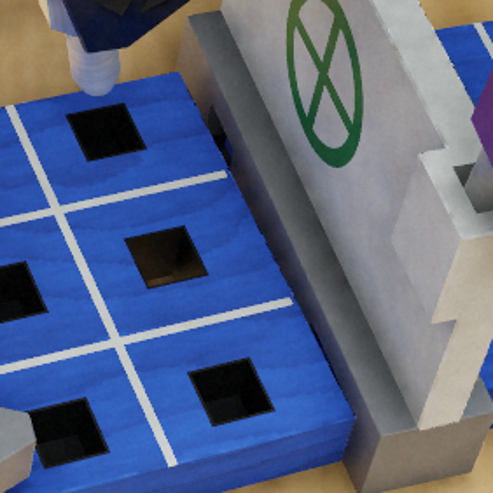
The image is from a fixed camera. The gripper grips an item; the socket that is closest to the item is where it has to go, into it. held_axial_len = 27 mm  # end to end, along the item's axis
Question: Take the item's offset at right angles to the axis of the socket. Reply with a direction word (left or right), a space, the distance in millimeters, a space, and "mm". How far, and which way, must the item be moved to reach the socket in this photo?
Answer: right 2.1 mm
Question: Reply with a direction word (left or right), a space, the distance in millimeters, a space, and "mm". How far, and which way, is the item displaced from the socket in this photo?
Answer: left 2.1 mm
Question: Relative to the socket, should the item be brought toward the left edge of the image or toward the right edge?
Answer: It should be brought toward the right edge.
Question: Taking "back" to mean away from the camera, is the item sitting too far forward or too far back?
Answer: too far forward
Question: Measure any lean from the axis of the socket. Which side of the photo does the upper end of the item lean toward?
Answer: The left.
